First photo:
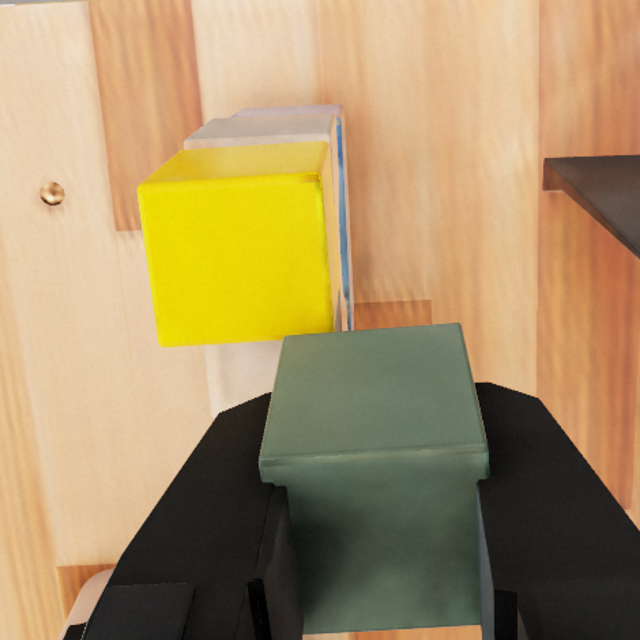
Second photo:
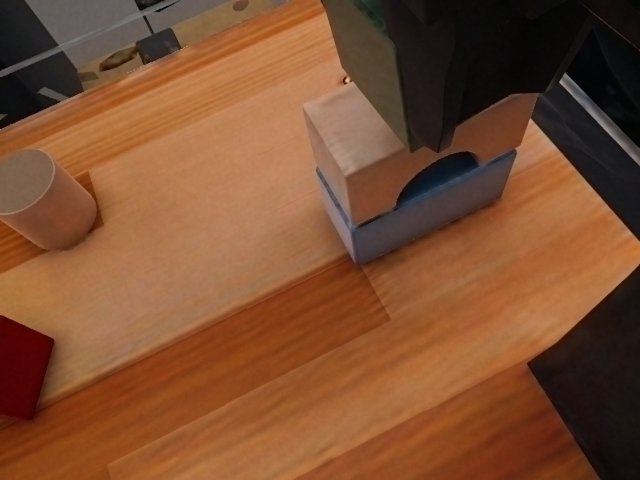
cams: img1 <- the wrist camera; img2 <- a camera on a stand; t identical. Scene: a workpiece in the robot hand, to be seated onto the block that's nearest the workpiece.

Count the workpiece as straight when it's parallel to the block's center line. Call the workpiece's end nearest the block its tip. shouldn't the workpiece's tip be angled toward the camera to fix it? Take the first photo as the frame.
no

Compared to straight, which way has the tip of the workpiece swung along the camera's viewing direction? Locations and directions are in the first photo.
Toward the camera

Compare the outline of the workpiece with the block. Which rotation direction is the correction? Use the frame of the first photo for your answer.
Clockwise

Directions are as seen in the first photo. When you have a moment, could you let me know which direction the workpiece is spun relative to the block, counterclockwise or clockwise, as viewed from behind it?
Counterclockwise

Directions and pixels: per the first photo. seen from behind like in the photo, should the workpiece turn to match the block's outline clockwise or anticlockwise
clockwise

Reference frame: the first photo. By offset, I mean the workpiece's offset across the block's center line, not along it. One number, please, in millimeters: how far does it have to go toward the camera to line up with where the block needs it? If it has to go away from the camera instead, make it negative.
-8.5 mm

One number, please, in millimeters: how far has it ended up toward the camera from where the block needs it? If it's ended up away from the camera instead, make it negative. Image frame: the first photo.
+8.5 mm

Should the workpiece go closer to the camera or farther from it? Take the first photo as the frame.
Farther

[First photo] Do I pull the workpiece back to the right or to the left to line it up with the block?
left

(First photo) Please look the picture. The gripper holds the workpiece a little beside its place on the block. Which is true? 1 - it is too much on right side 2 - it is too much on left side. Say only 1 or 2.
1
